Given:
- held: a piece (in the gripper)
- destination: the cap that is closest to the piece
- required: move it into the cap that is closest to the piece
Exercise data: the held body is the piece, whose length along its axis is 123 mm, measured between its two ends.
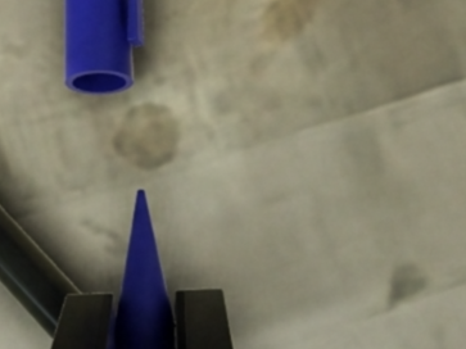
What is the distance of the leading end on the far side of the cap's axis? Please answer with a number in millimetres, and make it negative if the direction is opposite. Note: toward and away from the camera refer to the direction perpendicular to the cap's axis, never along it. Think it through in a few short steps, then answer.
Leading end at [140, 189], cap at [99, 83]
Gap along the axis ≈ 20.7 mm
Pushed straight in, it lands at [135, 61]
Its miss has a component of 21.2 px closer to the camera
Scale that way ≈ 2.24 px/mm
Offset = 21.2 / 2.24 = 9.5 mm
So: -9.5
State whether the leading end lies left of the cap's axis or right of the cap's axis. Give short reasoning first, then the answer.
Leading end at [140, 189], cap at [99, 83]
Gap along the axis ≈ 20.7 mm
Pushed straight in, it lands at [135, 61]
Its miss has a component of 36.4 px right
Scale that way ≈ 6.06 px/mm
Offset = 36.4 / 6.06 = 6.0 mm
So: Right
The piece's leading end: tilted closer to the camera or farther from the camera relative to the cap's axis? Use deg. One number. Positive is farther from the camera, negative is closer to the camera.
0
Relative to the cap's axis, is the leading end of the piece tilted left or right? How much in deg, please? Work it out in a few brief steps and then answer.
Leading end at [140, 189]
20 mm back along its center line: [144, 330]
If it were straight, that would be at [147, 330]
The difference has a component of 2.2 px left
At about 7.13 px/mm, that's 2.2 / 7.13 = 0.3 mm
Its tail end leans asin(0.3 / 20) = 1° that way, so its leading end points right
So: 1° right
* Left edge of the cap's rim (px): [72, 83]
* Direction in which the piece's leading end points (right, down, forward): [-0.05, -0.97, 0.25]
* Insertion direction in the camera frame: [-0.06, -0.96, 0.26]
